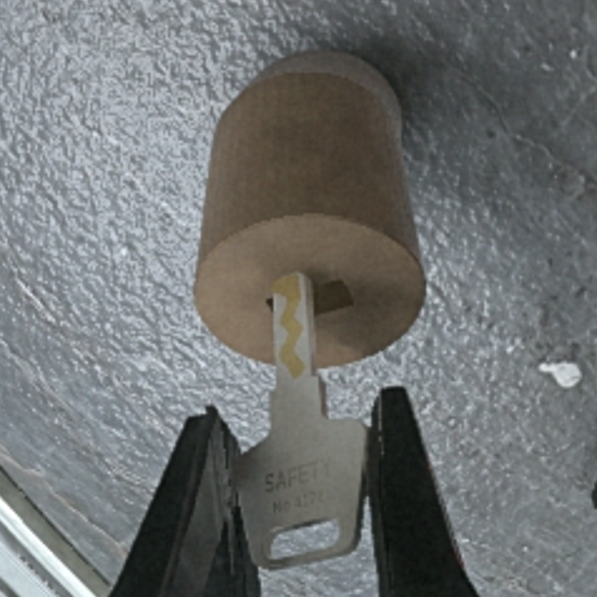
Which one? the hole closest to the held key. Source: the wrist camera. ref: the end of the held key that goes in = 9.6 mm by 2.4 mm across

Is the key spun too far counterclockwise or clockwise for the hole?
Counterclockwise
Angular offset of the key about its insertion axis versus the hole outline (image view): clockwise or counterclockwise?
counterclockwise
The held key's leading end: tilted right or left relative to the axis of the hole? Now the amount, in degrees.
Left, 2 degrees
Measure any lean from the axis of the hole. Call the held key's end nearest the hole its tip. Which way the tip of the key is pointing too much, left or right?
It points too much to the left.
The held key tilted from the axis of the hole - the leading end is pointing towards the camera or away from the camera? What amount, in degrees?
Towards, 5 degrees
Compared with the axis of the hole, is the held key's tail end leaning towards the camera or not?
No
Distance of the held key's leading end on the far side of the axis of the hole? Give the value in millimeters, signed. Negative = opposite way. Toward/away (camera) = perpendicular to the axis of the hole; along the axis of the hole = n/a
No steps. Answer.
-7.1
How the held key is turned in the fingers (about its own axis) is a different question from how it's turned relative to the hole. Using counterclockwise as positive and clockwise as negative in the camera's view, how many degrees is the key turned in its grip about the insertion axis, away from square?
+17°
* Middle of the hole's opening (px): (310, 302)
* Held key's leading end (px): (290, 277)
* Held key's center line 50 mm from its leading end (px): (303, 546)
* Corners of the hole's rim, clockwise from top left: (263, 299), (342, 278), (356, 305), (280, 324)
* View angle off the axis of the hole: 49 degrees
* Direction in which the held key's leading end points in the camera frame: [-0.03, -0.66, 0.75]
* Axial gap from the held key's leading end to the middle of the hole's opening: 0.1 mm
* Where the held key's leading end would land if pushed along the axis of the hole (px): (290, 277)
